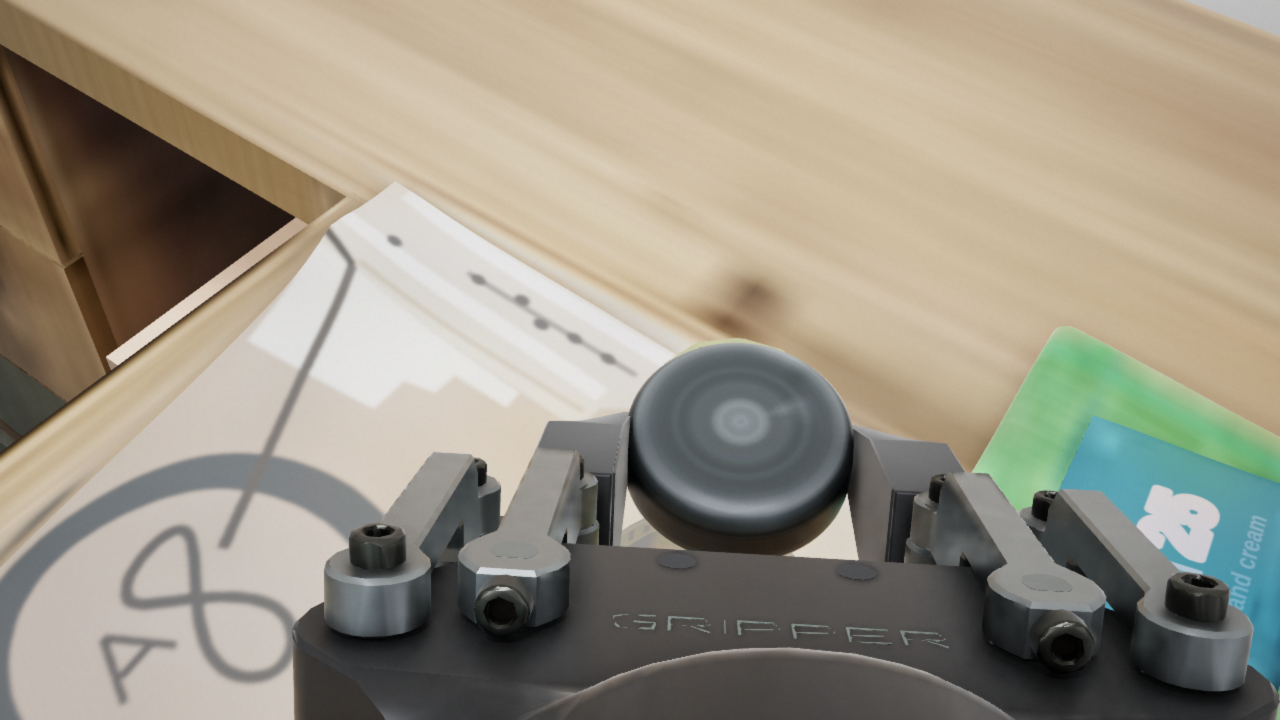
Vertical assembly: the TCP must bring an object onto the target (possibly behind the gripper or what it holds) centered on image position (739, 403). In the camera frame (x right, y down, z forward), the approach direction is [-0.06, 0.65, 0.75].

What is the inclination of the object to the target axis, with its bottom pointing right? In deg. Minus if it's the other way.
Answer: 3

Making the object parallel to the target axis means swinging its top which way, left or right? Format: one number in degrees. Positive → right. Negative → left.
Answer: 3

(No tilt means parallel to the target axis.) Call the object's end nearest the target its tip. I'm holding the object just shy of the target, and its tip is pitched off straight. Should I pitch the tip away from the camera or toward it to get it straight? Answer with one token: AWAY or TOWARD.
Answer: TOWARD

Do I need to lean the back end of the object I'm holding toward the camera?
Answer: No.

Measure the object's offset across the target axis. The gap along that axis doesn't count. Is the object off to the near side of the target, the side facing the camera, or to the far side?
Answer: near

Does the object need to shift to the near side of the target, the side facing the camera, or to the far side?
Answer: far

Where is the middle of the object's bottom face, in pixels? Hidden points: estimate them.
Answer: (736, 465)

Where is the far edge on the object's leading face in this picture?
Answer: (752, 378)

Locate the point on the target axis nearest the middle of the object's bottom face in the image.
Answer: (745, 374)

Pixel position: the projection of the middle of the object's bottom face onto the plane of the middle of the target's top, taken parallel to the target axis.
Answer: (730, 492)
